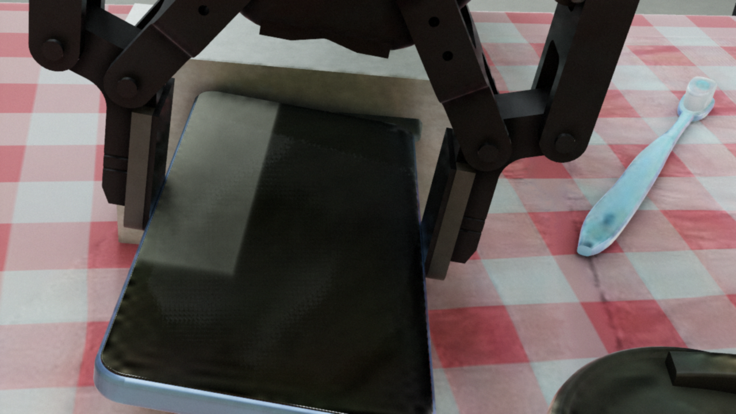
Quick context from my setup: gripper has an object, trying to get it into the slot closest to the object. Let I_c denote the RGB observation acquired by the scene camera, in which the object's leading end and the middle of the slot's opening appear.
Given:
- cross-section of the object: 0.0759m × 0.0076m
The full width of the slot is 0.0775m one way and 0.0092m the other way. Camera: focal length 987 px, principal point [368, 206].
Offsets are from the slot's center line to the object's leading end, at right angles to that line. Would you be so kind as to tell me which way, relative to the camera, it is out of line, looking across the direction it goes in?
Toward the camera
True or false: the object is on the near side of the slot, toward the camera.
True
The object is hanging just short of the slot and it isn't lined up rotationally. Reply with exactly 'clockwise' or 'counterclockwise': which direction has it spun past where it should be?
clockwise
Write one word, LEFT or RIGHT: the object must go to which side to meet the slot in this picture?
RIGHT
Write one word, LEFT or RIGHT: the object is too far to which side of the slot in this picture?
LEFT
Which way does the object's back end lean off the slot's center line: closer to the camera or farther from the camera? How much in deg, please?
Closer, 5°
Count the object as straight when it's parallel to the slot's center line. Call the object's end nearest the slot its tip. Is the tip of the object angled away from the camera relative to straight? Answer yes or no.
yes
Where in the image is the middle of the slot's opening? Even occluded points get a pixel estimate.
[312, 121]
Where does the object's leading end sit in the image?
[305, 115]
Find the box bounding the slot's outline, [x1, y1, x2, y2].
[201, 99, 423, 142]
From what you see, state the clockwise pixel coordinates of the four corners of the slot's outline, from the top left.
[201, 99], [423, 119], [420, 142], [201, 123]
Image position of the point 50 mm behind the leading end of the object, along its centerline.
[296, 180]
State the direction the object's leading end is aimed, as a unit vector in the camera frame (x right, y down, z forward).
[0.00, -0.47, 0.88]
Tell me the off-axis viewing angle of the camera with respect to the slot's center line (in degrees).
28°
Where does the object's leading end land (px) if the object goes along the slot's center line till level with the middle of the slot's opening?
[305, 114]
